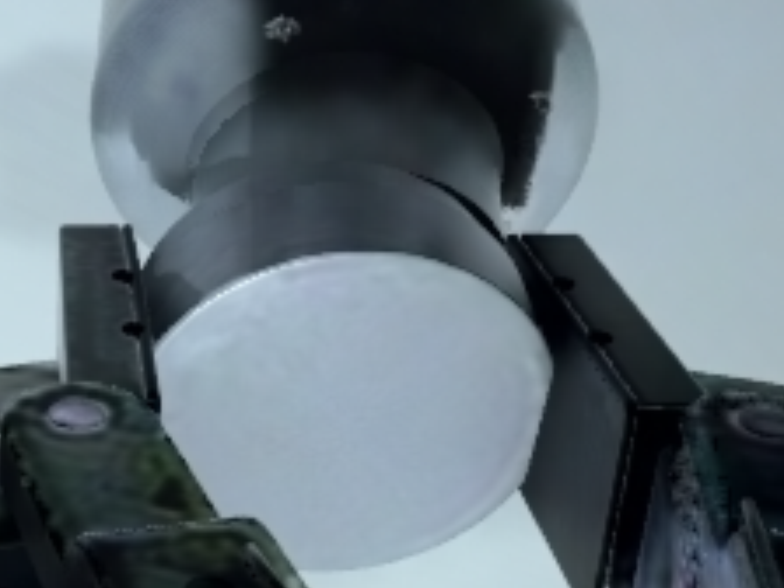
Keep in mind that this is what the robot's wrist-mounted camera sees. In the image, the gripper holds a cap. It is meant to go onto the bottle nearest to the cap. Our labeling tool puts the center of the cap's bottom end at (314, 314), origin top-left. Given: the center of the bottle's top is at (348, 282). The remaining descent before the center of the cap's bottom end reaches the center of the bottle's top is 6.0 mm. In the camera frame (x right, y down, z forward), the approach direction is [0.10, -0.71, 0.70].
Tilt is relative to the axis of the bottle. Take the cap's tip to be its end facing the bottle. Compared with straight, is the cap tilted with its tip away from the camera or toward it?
It's tilted with its tip away from the camera.

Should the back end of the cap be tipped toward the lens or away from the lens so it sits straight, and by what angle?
Away from the lens, 8°

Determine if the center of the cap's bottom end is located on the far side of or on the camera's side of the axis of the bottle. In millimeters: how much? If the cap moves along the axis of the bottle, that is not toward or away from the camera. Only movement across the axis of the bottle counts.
camera's side, 2 mm

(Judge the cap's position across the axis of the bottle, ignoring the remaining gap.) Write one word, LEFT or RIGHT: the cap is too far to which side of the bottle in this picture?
LEFT

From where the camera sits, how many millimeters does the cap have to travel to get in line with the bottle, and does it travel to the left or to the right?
4 mm, to the right

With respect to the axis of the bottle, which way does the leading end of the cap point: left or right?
left

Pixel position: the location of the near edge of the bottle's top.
(343, 165)

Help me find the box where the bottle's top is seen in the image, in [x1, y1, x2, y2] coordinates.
[190, 166, 511, 385]

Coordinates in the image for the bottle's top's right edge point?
(512, 274)

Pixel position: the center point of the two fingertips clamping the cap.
(307, 317)

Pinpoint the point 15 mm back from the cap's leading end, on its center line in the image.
(336, 413)

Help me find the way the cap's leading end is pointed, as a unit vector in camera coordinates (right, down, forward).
[0.01, -0.59, 0.81]

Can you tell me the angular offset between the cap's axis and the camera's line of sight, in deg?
39°

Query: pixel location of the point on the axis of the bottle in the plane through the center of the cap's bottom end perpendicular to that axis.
(351, 325)

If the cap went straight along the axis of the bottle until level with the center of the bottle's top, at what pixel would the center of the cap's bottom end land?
(312, 271)
